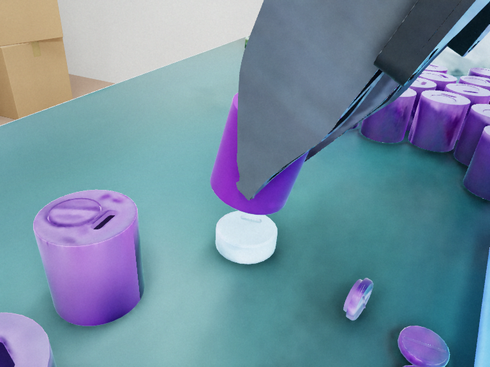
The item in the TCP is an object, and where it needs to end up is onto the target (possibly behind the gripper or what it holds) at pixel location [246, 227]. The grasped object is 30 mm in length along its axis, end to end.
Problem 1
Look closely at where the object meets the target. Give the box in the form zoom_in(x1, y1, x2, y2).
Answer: zoom_in(190, 130, 330, 270)
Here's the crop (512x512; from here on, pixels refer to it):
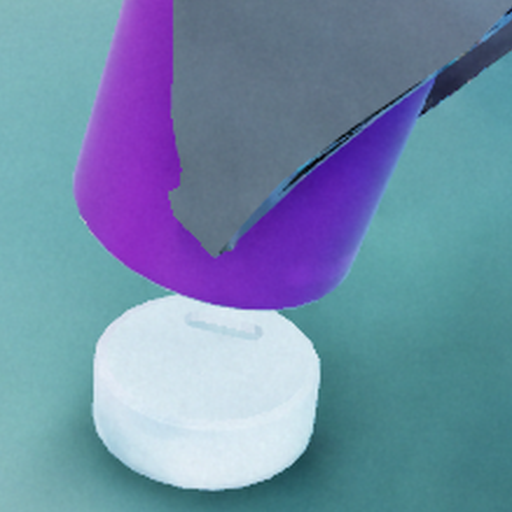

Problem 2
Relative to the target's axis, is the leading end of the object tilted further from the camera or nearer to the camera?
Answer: Further

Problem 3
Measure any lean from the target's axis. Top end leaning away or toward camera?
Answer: toward

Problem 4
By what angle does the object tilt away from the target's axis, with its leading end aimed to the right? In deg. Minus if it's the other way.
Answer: -13

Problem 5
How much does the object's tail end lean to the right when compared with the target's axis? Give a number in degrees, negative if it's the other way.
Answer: 13

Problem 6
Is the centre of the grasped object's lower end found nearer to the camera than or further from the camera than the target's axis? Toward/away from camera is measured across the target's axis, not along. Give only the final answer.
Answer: Nearer

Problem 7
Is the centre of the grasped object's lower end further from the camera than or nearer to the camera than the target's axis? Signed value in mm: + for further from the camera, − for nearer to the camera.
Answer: -2.4
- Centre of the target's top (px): [207, 355]
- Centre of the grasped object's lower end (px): [214, 213]
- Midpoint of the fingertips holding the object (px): [221, 140]
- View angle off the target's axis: 53°
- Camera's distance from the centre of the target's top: 14.5 cm
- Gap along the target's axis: 18.4 mm
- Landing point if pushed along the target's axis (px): [202, 369]
